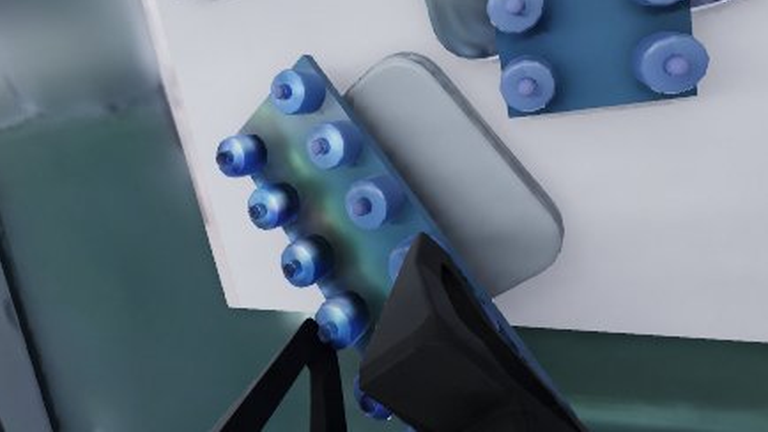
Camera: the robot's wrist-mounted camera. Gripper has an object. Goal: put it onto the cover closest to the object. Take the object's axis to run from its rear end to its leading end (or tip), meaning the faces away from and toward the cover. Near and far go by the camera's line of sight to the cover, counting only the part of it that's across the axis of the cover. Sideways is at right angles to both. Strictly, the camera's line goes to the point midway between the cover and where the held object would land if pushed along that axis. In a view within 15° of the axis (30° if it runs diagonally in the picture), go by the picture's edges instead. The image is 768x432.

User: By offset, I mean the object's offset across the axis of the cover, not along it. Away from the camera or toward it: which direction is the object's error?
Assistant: Away from the camera.

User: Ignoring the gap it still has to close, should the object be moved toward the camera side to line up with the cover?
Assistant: Yes

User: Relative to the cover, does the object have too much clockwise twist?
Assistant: No.

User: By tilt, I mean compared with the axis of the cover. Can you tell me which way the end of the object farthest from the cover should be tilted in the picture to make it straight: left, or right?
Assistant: Right

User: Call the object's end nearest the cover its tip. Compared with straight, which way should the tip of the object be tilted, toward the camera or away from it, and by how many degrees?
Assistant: Toward the camera, 4°

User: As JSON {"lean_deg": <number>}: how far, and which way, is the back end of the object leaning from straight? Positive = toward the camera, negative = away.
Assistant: {"lean_deg": 4}
